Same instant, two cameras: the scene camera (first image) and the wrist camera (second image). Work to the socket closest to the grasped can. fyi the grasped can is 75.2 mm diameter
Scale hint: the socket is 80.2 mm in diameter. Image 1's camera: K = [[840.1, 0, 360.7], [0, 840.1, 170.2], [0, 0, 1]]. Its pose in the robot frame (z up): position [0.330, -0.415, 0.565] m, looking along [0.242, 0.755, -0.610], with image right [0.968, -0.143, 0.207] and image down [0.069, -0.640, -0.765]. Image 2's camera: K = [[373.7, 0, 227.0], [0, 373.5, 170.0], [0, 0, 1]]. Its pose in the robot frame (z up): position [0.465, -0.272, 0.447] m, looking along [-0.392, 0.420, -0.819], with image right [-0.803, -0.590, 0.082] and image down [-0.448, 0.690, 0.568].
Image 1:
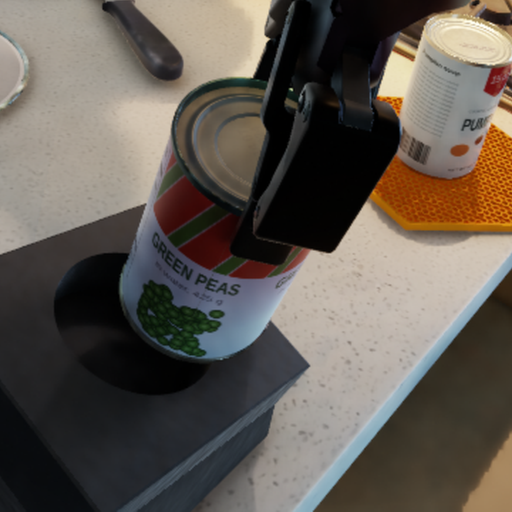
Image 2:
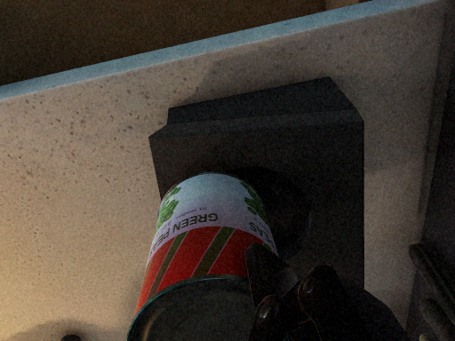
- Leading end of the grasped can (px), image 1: (197, 293)
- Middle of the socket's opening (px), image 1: (139, 319)
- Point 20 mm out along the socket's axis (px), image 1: (157, 294)
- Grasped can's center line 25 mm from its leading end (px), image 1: (210, 265)
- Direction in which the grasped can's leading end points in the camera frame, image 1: [-0.38, 0.63, 0.68]
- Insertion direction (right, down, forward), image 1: [-0.54, 0.67, 0.50]
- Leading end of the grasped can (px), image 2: (212, 220)
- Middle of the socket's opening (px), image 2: (254, 219)
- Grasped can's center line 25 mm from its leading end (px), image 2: (212, 239)
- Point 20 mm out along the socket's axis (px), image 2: (250, 233)
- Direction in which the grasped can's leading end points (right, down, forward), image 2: [-0.05, -0.37, 0.93]
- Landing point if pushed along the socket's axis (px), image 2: (216, 212)
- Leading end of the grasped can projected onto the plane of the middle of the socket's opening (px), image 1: (186, 309)
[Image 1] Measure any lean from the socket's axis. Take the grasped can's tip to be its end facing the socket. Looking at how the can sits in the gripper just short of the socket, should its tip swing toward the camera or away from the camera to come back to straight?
Its tip should swing 13° toward the camera.
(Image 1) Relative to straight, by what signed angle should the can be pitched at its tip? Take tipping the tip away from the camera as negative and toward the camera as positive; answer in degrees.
+13°
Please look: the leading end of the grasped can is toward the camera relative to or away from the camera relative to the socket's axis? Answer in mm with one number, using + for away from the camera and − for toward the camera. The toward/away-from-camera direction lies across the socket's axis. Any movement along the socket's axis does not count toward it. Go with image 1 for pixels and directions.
23.1
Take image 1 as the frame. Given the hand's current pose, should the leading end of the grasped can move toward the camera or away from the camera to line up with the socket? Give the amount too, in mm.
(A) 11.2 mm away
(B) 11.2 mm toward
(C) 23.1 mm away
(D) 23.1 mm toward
D
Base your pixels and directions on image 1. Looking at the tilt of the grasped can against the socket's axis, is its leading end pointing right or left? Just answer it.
Right
